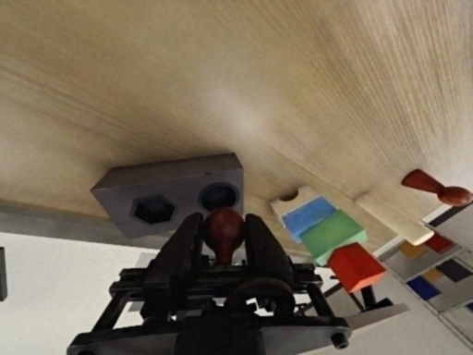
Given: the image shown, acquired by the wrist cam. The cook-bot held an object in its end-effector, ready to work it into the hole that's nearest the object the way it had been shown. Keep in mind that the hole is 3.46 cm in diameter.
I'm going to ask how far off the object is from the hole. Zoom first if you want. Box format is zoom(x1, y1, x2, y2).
zoom(150, 160, 280, 290)
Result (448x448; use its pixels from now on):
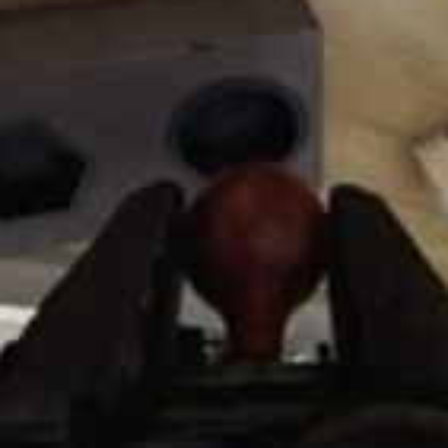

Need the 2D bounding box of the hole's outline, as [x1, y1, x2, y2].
[178, 87, 298, 180]

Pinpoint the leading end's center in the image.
[257, 210]

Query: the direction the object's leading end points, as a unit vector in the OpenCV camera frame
[-0.07, -0.38, 0.92]

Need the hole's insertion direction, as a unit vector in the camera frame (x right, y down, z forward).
[-0.24, -0.53, 0.81]

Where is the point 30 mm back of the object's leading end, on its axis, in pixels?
[255, 322]

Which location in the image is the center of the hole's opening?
[239, 136]

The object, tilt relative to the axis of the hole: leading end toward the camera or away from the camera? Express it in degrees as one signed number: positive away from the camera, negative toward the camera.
11

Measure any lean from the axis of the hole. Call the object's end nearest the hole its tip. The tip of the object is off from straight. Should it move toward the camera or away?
toward

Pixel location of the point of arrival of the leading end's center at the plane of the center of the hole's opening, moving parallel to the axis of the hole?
[239, 128]

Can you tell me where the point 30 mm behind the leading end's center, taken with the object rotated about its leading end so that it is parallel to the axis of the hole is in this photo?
[285, 336]

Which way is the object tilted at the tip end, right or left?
Right

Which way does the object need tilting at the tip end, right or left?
Left

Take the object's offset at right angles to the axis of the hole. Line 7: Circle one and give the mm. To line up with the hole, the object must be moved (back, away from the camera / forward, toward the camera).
Back, away from the camera, 3.0 mm

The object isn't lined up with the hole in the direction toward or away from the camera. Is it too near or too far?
Too near
